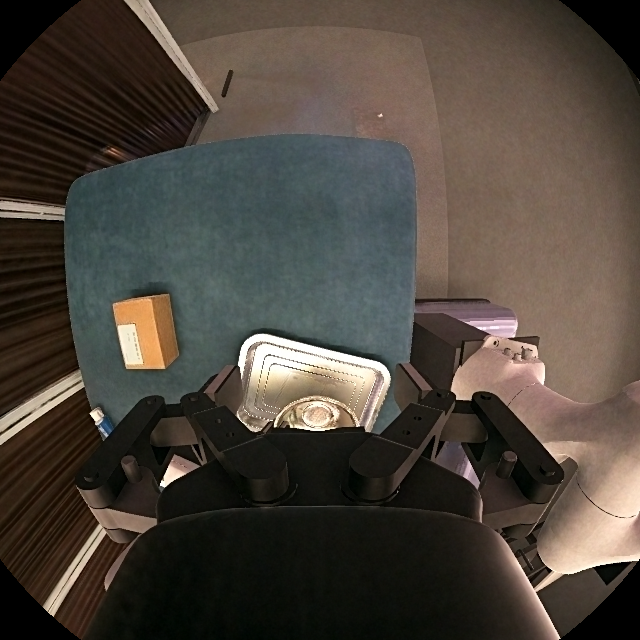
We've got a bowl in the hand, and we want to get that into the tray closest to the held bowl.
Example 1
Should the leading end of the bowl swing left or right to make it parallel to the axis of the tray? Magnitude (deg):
left, 3°
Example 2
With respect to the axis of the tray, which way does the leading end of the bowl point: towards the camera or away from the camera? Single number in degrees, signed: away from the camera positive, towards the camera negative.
-5
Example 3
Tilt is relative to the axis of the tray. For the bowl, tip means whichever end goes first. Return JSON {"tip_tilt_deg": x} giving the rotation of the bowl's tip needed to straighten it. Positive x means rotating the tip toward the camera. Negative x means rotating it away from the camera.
{"tip_tilt_deg": -5}
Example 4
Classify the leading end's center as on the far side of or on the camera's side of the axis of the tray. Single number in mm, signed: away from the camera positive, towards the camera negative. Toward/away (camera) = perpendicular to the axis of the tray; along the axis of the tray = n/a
22.8
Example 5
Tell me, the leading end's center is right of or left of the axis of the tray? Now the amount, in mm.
right, 14.3 mm
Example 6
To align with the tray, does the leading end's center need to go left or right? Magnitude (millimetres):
left, 14.3 mm
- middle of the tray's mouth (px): (308, 399)
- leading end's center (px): (317, 415)
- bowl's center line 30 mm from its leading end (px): (316, 427)
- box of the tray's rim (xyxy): [235, 337, 388, 448]
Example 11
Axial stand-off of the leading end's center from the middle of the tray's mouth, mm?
Unclear at this size: probably 6 to 53 mm. A closer look would help.
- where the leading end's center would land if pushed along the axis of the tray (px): (317, 411)
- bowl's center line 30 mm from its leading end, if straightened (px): (317, 425)
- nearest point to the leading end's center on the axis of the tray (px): (308, 403)
